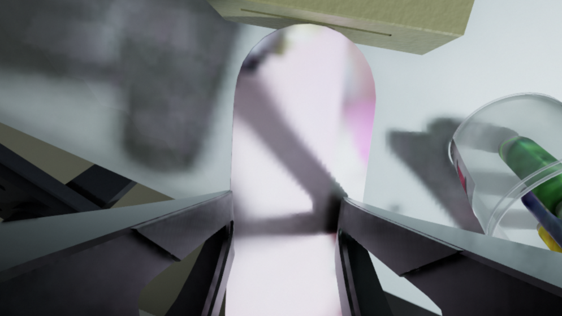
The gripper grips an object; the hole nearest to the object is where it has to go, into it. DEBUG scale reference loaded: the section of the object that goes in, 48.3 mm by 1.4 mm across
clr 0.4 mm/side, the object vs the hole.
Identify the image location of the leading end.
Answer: (313, 24)

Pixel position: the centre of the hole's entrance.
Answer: (313, 21)

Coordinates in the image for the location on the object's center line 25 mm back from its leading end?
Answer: (306, 104)

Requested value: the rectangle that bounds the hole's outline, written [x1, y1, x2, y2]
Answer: [239, 9, 391, 35]

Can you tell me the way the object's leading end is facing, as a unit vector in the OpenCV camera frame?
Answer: [0.07, -0.98, -0.18]

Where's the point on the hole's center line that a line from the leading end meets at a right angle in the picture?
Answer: (313, 24)

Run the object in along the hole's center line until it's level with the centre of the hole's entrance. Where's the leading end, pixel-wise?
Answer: (313, 22)

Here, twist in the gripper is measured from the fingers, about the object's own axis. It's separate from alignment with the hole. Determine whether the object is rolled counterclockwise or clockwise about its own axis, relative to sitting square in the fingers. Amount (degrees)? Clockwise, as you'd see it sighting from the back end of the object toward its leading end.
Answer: 6 degrees clockwise

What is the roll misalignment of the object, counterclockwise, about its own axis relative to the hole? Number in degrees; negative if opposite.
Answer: -12

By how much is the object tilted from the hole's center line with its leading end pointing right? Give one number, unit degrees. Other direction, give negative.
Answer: -7
